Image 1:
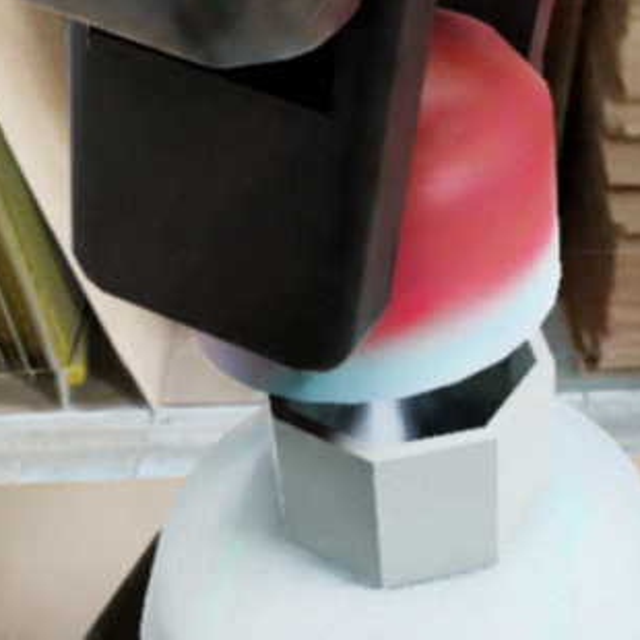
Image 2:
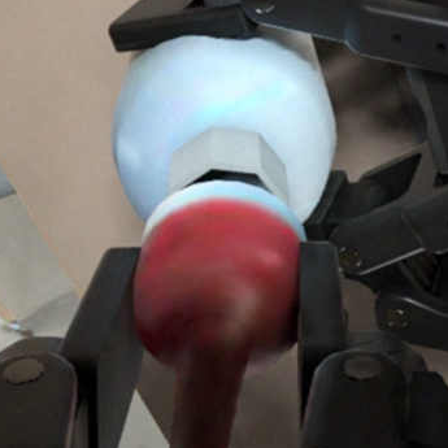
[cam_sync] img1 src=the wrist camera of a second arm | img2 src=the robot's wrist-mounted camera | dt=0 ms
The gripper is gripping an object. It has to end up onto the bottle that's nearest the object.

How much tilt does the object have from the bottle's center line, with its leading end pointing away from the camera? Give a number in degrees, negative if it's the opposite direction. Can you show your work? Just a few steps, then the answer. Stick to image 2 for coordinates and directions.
If it were straight, the object would be seen about 34° from end-on
It's seen about 39° from end-on
Its back end leans 39 - 34 = 5° away from the camera, so its leading end points towards the camera
Answer: -5
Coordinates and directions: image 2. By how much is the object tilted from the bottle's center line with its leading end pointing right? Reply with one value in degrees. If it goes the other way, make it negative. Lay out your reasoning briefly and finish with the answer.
Leading end at (225, 248)
30 mm back along its center line: (210, 373)
If it were straight, that would be at (225, 360)
The difference has a component of 15.2 px left
At about 6.49 px/mm, that's 15.2 / 6.49 = 2.3 mm
Its back end leans asin(2.3 / 30) = 4° that way, so its leading end points right
Answer: +4
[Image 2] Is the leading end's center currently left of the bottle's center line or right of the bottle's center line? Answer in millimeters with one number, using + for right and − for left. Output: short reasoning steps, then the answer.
Leading end at (225, 248), bottle at (225, 220)
Gap along the axis ≈ 6.4 mm
Pushed straight on, it lands at (225, 229)
Its miss has a component of 0.1 px left
Scale that way ≈ 5.16 px/mm
Offset = 0.1 / 5.16 = 0.0 mm
Answer: 0.0
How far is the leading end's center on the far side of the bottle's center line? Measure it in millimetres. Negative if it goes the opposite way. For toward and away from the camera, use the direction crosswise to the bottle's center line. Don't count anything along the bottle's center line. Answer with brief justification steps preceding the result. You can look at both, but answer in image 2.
Image 2: leading end at (225, 248), bottle at (225, 220)
Image 1: leading end at (377, 284), bottle at (403, 348)
Let g be the gap along the axis, d the offset away from image 2's camera, and s the offset to the right in image 2
s ≈ 0.0 mm
In image 2 it looks 5.2 mm out along the axis: 0.53 g + 0.85 d = 5.2
In image 1 it looks -1.8 mm across the axis (right is positive): -0.89 d - 0.45 s = -1.8
Solving: g = 6.6 mm, d = 2.0 mm
Answer: +2.0
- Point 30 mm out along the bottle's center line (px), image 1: (386, 41)
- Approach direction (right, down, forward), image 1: [-0.01, 0.83, 0.56]
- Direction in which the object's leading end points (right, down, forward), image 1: [0.04, 0.88, 0.47]
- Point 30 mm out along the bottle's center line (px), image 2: (225, 321)
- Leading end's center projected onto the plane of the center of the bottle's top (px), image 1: (381, 342)
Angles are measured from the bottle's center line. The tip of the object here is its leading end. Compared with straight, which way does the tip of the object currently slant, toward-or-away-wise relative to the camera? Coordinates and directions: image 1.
Toward the camera
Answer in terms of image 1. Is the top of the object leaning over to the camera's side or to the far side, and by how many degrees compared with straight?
To the far side, 6 degrees.
